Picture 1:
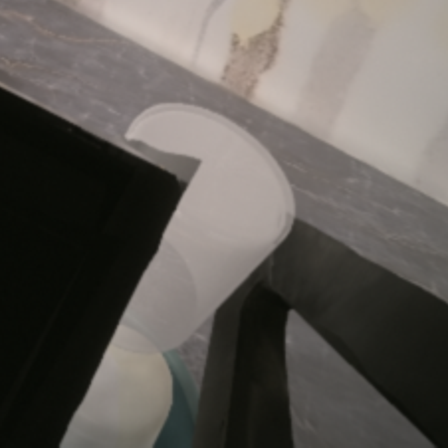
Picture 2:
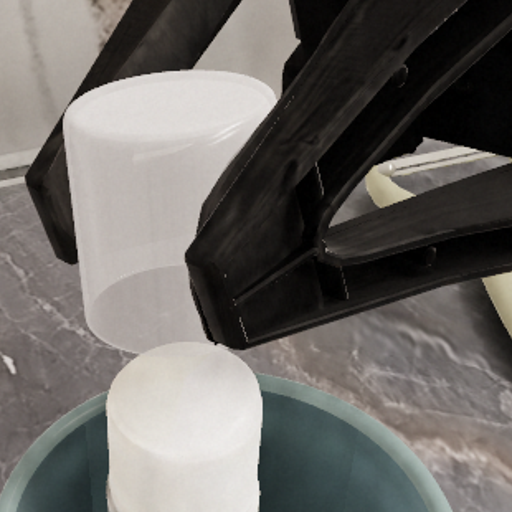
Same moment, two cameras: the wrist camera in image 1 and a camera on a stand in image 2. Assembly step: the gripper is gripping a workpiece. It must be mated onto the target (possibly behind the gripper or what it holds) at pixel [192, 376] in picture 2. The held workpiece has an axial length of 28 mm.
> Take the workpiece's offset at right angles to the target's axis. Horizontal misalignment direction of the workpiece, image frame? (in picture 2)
left

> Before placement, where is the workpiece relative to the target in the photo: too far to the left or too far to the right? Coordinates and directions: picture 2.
It's too far to the left.

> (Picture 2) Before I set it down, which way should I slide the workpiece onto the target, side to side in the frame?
Right

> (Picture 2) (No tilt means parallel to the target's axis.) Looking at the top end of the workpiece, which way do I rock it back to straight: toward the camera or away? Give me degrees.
Toward the camera, 12°

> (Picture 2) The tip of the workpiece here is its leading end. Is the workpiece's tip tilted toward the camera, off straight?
Yes.

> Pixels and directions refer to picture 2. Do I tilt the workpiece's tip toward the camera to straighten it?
No.

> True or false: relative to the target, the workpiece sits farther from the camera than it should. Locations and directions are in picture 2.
False

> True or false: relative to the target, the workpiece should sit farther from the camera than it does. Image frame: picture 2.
True

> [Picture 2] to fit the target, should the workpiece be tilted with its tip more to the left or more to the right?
left

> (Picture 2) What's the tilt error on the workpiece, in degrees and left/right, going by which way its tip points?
3° right

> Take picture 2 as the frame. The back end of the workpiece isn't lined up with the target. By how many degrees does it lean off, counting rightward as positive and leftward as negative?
-3°
